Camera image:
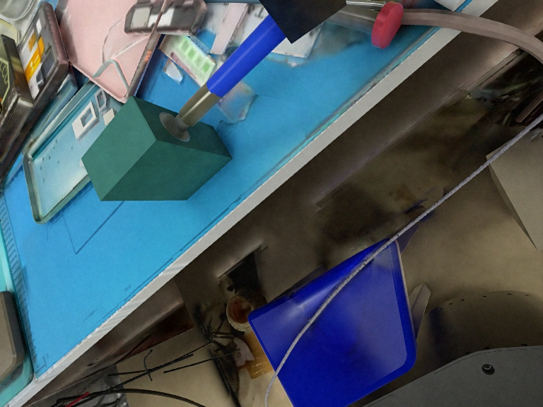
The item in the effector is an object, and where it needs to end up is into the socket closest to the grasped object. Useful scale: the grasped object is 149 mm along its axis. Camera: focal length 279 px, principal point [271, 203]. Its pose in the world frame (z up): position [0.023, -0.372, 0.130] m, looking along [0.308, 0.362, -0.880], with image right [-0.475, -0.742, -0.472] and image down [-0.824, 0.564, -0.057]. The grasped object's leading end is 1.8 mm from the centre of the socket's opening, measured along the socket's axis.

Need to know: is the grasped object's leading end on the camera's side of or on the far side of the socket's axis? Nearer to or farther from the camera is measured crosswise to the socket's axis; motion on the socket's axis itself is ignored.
far side

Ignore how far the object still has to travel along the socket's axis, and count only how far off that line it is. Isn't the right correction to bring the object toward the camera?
Yes

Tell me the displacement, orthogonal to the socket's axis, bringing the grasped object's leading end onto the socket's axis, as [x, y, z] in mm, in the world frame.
[-0.9, 0.0, 2.1]

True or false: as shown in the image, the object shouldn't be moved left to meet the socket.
False

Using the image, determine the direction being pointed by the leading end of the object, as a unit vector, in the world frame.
[0.23, 0.95, -0.20]

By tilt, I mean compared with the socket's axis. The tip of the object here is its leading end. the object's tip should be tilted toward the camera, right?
yes

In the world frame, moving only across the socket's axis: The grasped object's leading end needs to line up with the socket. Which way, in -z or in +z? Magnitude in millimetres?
+z, 2.1 mm

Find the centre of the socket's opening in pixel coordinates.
[175, 126]

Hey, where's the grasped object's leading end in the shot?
[180, 124]

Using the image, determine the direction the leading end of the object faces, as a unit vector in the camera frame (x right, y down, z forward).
[-0.72, 0.36, 0.59]

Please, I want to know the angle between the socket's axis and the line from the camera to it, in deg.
65°

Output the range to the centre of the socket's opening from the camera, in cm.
14.0 cm

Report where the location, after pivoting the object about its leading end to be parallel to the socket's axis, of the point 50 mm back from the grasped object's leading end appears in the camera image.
[258, 40]

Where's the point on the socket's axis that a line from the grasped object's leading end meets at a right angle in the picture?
[177, 124]

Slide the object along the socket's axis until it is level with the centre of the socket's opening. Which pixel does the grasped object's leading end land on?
[178, 126]
